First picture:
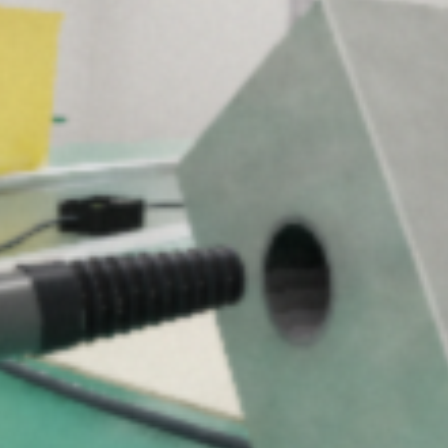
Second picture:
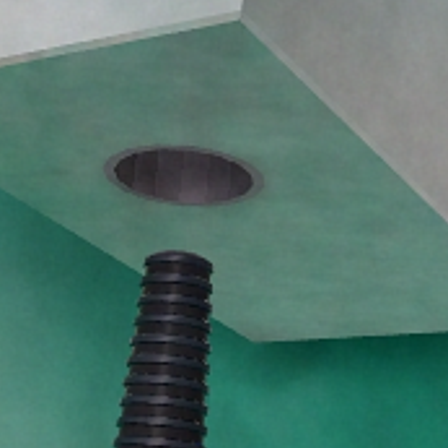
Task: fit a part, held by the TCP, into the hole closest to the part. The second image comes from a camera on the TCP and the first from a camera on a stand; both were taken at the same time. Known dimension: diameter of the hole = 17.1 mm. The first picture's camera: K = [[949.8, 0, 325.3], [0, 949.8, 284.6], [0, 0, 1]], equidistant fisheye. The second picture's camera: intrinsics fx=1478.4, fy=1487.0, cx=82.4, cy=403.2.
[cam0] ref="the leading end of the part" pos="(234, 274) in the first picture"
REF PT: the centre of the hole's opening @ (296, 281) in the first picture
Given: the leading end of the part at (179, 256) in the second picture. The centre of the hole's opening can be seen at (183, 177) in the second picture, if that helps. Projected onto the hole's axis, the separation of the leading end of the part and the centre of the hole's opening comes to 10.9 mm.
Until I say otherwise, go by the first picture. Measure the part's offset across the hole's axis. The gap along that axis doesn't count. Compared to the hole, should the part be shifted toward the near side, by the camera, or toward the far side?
Toward the far side, 0.9 mm.
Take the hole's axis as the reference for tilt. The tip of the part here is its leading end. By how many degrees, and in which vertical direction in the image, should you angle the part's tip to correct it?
4° down
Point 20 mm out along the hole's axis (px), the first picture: (175, 292)
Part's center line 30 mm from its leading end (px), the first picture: (33, 310)
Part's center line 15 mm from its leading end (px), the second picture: (167, 379)
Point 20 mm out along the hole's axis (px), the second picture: (166, 333)
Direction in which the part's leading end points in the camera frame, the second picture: [0.11, -0.98, 0.14]
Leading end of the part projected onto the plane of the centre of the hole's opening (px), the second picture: (188, 171)
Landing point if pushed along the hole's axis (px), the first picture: (298, 268)
